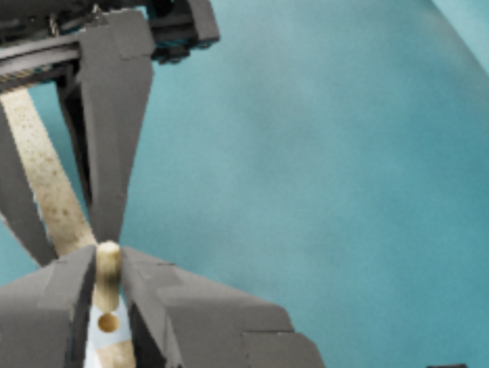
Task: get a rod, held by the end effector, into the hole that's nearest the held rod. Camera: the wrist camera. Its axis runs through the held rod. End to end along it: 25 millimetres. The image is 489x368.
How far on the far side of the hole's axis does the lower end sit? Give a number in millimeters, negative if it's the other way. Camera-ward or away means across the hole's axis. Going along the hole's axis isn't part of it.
0.7

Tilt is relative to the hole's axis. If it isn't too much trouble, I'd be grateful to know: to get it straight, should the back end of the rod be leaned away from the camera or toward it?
Toward

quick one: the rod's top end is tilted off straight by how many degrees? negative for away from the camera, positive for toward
-18°

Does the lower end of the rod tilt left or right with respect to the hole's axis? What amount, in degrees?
0 degrees
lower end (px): [107, 307]
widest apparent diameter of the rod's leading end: 23 px
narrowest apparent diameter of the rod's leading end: 15 px
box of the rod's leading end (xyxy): [95, 299, 118, 315]
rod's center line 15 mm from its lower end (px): [108, 272]
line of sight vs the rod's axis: 49 degrees
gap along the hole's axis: 9.7 mm
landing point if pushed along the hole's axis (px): [107, 321]
